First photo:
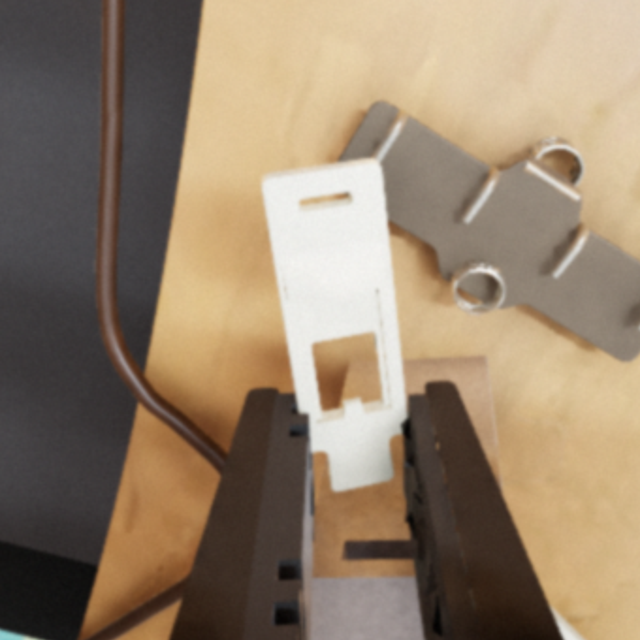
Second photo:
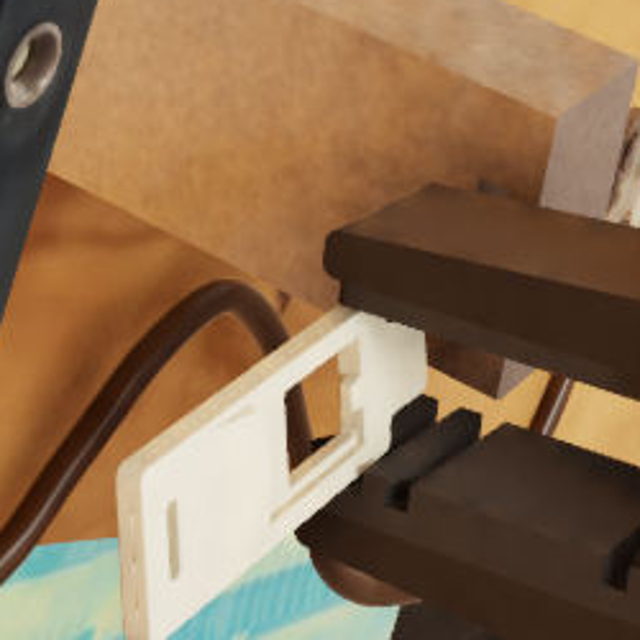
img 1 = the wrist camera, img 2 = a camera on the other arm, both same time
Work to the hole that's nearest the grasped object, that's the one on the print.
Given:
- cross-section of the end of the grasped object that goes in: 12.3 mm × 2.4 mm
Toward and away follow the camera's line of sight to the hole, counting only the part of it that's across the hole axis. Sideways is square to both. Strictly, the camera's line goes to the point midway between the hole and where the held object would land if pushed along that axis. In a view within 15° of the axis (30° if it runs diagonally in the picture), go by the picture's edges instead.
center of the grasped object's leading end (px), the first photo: (362, 480)
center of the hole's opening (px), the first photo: (393, 549)
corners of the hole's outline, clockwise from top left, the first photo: (344, 540), (445, 539), (445, 558), (341, 560)
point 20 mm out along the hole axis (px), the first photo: (376, 414)
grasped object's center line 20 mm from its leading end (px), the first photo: (342, 334)
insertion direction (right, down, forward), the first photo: [0.10, 0.94, 0.31]
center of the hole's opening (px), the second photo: (479, 255)
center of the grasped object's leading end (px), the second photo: (413, 339)
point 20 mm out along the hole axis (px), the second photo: (356, 347)
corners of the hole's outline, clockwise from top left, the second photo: (478, 177), (511, 192), (480, 333), (448, 317)
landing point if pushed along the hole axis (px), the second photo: (480, 287)
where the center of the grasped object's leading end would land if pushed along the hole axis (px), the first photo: (372, 554)
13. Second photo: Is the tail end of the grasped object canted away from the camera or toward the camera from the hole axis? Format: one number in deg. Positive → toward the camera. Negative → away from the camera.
1
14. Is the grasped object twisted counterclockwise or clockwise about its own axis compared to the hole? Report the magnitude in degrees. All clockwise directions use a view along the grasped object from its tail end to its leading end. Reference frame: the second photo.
16° counterclockwise
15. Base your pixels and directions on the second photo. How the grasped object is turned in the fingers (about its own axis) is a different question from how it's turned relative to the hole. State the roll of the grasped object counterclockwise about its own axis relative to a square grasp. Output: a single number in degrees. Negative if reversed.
7
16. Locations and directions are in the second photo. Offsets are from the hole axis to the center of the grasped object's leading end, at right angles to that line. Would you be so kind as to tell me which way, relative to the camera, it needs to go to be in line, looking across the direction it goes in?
Toward the camera
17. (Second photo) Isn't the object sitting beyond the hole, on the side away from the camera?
Yes
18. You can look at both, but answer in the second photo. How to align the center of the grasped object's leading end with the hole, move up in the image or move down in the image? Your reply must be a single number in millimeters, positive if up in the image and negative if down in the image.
2
